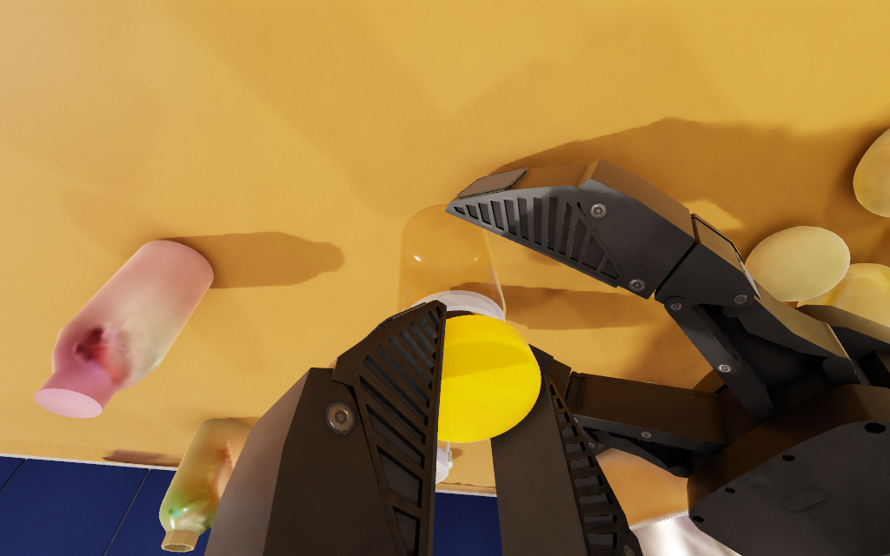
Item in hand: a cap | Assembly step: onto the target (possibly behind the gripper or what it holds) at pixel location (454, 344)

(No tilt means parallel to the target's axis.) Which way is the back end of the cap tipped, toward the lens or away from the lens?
Toward the lens

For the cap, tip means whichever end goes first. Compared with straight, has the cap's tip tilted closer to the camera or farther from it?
Farther from the camera.

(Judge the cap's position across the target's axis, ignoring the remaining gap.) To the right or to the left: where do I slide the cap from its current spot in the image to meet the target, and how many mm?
To the left, 2.8 mm

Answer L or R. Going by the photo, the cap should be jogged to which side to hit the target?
L

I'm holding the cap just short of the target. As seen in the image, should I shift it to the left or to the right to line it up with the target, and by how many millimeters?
To the left, 2.8 mm

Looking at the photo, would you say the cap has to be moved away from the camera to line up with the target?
No

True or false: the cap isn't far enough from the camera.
False

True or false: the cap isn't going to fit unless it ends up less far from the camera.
True

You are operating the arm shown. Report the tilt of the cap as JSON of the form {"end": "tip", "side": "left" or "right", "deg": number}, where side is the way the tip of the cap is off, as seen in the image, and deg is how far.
{"end": "tip", "side": "left", "deg": 4}

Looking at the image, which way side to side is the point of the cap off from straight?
Left
